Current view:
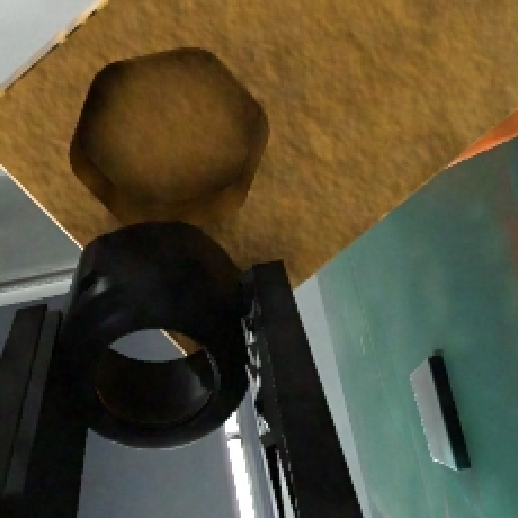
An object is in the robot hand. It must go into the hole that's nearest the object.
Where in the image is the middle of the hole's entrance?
(169, 142)
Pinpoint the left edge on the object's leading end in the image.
(70, 296)
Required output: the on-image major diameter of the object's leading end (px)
173 px
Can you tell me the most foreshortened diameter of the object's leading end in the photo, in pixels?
149 px
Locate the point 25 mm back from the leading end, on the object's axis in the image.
(154, 377)
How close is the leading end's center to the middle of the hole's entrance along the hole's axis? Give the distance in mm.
11 mm
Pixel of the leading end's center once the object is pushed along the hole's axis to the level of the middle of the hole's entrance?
(157, 272)
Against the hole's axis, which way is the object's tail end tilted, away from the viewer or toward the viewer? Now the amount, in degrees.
away, 5.2 degrees
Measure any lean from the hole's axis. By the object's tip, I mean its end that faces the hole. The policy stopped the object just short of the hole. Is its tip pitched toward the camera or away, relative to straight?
Its tip is pitched toward the camera.
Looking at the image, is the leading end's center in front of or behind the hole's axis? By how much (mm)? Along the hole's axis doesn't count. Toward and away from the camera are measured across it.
behind, 32 mm
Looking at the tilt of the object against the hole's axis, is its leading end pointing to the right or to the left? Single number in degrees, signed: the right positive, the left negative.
0.1
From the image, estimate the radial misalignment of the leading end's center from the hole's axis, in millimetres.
32 mm
